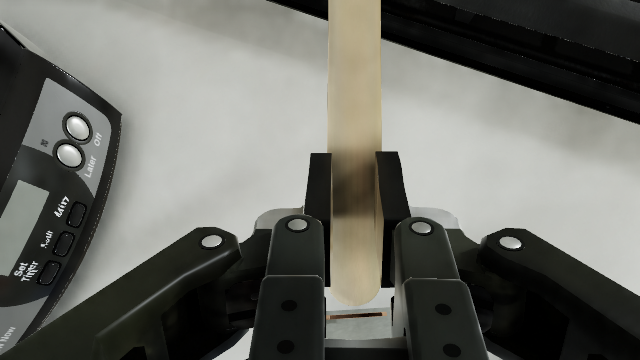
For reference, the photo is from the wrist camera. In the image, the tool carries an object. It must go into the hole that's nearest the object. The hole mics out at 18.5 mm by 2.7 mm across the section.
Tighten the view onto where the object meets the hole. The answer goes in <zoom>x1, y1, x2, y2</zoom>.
<zoom>230, 100, 480, 350</zoom>
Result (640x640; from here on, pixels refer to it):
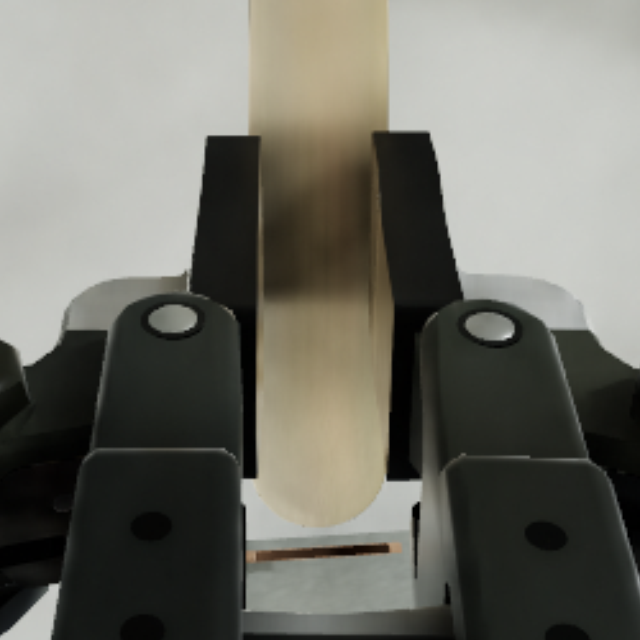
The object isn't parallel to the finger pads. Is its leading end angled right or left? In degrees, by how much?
0°
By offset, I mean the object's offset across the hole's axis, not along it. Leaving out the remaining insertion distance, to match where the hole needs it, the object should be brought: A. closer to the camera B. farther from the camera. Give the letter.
B
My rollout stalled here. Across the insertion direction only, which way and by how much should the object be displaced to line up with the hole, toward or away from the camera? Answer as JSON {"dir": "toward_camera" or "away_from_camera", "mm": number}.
{"dir": "away_from_camera", "mm": 5}
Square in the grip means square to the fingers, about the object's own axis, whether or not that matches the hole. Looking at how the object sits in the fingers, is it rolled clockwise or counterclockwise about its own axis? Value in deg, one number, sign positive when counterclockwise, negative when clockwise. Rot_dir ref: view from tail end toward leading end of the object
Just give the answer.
2
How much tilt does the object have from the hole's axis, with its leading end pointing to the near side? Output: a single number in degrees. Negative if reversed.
-1
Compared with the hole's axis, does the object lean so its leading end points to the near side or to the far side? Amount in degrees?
far side, 1°
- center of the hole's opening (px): (321, 552)
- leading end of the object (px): (317, 525)
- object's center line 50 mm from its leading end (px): (318, 153)
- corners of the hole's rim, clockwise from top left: (254, 551), (388, 543), (390, 553), (254, 561)
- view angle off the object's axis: 61°
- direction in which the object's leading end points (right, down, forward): [0.01, 0.97, 0.26]
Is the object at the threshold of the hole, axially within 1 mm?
no
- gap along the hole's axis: 7 mm
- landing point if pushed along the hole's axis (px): (321, 571)
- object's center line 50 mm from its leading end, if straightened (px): (289, 153)
